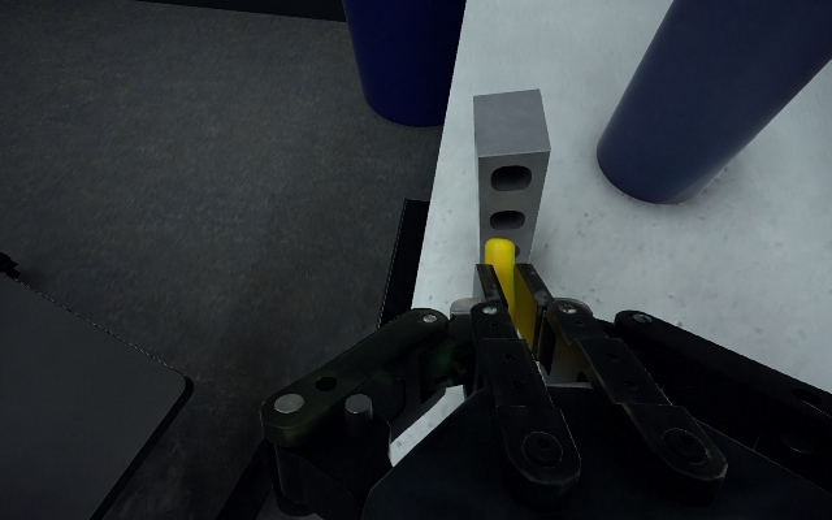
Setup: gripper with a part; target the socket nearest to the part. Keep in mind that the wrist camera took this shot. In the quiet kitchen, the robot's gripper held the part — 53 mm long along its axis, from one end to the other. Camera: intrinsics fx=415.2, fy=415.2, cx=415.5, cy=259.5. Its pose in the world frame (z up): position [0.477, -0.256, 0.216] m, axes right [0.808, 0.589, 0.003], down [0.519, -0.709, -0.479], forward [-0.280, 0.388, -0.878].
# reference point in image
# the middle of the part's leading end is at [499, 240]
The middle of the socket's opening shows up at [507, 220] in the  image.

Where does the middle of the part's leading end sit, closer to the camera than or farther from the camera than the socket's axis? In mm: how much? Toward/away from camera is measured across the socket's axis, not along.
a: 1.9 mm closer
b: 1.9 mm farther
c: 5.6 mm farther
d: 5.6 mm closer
c
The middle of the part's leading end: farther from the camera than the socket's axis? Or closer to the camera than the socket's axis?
Farther
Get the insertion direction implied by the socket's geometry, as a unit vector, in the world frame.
[-0.58, 0.82, 0.00]
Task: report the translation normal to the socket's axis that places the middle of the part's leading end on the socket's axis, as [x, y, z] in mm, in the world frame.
[1.9, 1.4, 6.3]
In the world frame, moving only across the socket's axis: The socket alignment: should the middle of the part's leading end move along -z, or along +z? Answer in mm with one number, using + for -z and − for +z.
-6.3
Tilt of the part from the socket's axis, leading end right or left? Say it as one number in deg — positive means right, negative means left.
6
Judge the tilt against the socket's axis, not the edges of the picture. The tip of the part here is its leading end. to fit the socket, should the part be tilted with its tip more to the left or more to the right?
left
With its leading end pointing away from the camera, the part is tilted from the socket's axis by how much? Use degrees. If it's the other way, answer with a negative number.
-12
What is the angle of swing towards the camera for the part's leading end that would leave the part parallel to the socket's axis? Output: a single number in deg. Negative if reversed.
-12
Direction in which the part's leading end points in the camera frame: [0.06, -0.96, 0.27]
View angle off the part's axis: 71°
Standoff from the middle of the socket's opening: 6.0 mm
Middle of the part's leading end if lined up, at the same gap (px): [508, 233]
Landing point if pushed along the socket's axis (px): [498, 229]
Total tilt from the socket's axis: 13°
